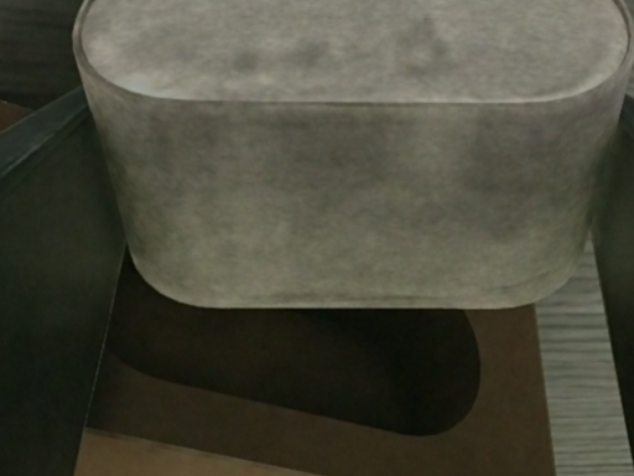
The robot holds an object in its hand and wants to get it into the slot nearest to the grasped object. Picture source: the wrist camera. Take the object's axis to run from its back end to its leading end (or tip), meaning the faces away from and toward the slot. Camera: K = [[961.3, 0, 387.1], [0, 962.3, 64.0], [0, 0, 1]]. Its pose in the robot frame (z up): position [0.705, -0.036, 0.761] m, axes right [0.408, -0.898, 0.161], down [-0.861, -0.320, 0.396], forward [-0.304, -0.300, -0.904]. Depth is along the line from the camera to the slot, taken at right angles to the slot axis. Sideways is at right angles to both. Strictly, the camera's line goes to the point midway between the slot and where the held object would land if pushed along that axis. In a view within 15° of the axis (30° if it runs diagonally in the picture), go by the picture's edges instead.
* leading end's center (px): x=357, y=224
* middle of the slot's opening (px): x=295, y=314
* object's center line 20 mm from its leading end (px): x=357, y=138
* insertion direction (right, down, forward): [-0.44, 0.65, 0.62]
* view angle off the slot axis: 37 degrees
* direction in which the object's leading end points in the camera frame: [-0.01, 0.74, 0.68]
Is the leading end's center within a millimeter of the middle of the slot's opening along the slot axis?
no
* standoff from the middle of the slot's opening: 27.1 mm
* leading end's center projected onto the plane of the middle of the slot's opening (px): x=293, y=308
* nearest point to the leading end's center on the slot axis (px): x=360, y=230
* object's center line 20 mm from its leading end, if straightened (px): x=415, y=149
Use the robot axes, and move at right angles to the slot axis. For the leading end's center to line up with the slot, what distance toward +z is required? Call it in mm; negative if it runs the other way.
1.0
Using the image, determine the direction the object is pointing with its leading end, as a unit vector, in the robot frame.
[-0.84, -0.43, -0.32]
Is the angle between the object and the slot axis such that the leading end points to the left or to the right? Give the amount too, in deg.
22 degrees right
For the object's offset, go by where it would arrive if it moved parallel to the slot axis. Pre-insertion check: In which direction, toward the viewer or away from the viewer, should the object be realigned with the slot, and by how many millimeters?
Toward the viewer, 0.7 mm
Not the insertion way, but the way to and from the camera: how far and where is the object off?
0.7 mm too far from the camera
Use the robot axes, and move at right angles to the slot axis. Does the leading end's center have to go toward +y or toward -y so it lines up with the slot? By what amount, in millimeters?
0.5 mm -y
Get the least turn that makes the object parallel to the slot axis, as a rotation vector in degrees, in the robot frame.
[9, -1, -23]
